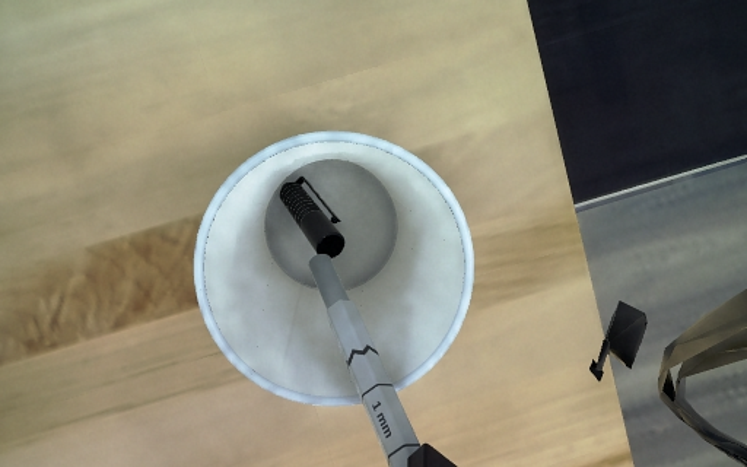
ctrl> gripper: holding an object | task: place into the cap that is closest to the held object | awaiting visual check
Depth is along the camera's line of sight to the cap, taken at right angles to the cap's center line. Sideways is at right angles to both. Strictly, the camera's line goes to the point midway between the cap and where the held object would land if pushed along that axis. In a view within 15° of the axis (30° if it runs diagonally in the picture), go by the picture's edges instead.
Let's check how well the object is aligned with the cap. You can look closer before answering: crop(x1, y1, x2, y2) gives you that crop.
crop(220, 180, 370, 330)
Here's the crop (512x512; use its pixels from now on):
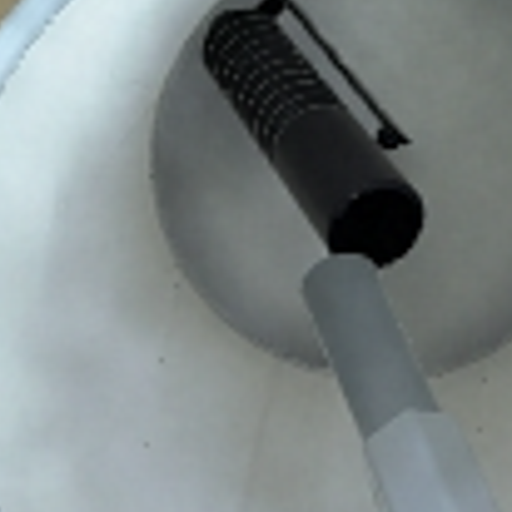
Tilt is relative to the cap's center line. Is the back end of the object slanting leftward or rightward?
It slants leftward.
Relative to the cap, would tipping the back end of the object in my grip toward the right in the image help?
Yes
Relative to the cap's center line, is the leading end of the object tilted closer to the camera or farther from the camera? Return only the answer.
closer
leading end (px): (338, 283)
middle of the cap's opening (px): (377, 227)
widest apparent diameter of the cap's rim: 89 px
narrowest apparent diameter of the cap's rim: 67 px
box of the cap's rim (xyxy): [335, 189, 418, 265]
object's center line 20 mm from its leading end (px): (391, 403)
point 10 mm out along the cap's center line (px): (412, 274)
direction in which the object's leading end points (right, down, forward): [-0.34, -0.61, 0.72]
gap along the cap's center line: 5.5 mm
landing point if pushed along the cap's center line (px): (320, 257)
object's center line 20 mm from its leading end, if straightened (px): (409, 385)
